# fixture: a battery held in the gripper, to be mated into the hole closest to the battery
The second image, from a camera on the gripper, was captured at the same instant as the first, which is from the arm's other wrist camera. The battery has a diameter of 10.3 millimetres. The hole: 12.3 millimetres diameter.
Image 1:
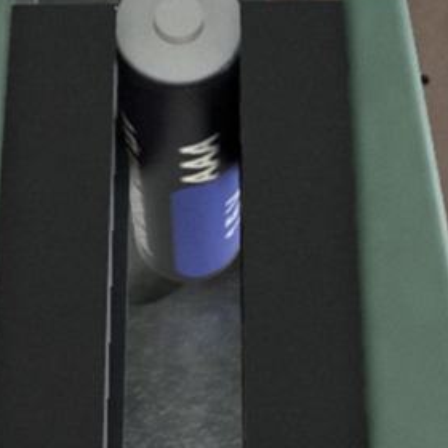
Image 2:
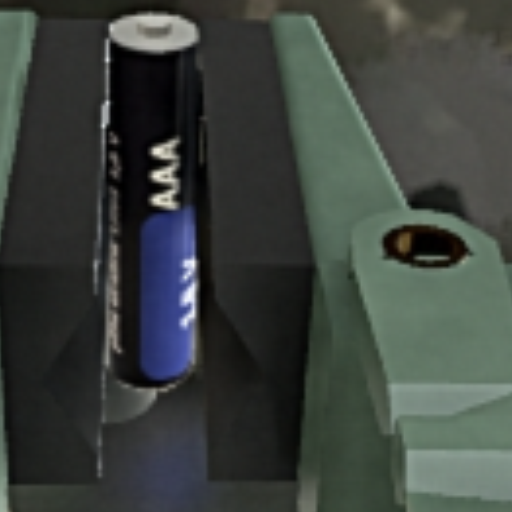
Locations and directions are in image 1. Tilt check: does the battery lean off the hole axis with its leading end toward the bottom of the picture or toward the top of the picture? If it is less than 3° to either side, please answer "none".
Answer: down

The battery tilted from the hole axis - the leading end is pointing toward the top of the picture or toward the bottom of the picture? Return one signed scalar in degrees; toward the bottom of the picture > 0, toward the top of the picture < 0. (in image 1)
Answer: 8

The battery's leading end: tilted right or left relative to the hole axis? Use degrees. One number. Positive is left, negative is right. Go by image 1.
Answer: -1

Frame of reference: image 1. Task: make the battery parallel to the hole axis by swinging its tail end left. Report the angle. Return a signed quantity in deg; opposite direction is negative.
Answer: -1

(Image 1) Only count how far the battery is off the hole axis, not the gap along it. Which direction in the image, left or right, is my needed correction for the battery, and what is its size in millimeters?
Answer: Left, 5 mm

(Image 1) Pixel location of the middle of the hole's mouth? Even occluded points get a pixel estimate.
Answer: (135, 242)

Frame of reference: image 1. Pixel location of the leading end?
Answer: (189, 234)

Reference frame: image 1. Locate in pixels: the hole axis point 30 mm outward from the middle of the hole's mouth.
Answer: (123, 161)

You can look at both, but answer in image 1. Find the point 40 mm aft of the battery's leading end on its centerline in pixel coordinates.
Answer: (180, 43)

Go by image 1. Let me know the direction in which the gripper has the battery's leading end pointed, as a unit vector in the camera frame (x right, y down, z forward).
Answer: [-0.06, 0.49, 0.87]

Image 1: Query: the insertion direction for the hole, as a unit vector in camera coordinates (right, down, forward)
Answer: [-0.08, 0.37, 0.93]

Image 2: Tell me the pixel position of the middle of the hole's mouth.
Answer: (105, 387)

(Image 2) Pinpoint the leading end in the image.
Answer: (150, 369)

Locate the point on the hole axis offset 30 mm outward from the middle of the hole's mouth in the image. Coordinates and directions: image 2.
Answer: (107, 188)

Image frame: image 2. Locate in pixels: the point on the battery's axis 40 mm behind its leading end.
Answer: (153, 60)

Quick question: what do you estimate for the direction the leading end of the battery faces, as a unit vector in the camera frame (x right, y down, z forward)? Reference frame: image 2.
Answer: [-0.04, 0.83, 0.56]

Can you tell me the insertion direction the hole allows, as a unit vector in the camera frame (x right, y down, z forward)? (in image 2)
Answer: [-0.06, 0.75, 0.66]

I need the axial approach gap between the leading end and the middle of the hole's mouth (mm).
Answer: 3 mm

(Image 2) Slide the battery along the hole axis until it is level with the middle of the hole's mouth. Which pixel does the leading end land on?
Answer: (149, 387)

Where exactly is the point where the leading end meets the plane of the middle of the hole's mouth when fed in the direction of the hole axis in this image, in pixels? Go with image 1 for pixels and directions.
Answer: (189, 241)

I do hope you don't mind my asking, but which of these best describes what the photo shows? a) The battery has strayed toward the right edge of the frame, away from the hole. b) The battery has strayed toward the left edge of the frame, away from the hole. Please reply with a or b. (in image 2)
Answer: a

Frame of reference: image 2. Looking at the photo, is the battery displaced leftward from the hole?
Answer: No
